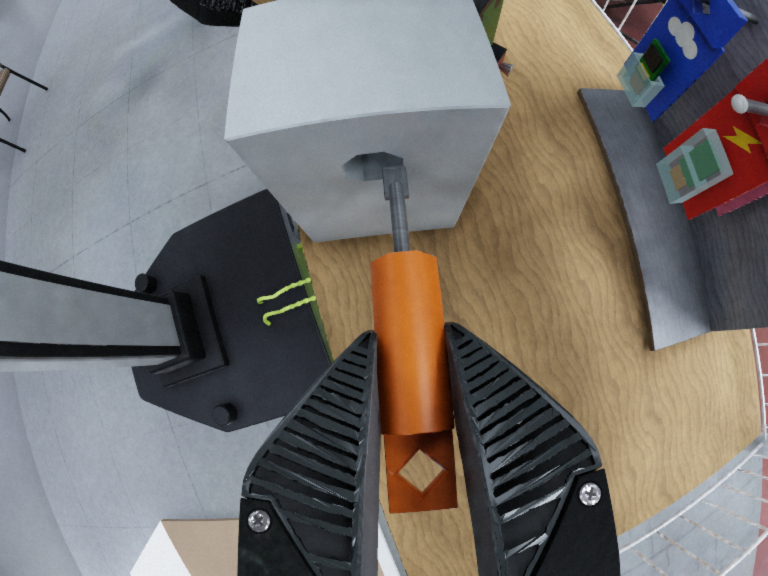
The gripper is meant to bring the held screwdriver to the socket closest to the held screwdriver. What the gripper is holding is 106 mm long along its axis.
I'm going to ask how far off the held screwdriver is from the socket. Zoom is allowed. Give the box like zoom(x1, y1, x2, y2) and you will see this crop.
zoom(230, 40, 550, 360)
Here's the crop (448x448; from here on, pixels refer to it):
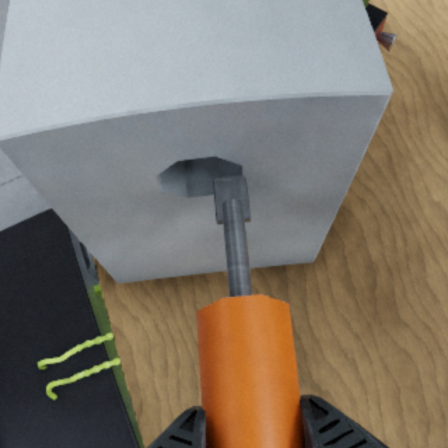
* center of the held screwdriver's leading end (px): (229, 177)
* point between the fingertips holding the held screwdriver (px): (252, 410)
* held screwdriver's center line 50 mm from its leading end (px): (248, 377)
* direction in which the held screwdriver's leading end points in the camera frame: [-0.07, -0.94, 0.32]
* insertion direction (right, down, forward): [-0.10, -0.99, 0.14]
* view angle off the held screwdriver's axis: 53°
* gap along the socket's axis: 1.7 mm
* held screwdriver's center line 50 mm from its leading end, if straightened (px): (253, 384)
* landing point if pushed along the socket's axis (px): (228, 171)
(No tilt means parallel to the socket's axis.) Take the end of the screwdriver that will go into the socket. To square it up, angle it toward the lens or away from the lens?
Toward the lens
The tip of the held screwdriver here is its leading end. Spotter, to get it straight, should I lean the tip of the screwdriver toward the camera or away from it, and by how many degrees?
Toward the camera, 11°
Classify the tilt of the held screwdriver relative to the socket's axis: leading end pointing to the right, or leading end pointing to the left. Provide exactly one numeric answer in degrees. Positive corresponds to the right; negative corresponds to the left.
1
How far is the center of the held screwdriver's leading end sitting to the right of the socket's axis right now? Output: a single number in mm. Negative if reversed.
7.0
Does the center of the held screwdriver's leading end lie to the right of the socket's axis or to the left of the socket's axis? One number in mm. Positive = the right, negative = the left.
7.0
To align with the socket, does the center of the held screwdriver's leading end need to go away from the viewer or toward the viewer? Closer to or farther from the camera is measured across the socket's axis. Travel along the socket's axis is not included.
away
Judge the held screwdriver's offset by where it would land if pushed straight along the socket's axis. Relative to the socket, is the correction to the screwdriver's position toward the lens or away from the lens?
Away from the lens
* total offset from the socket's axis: 7.4 mm
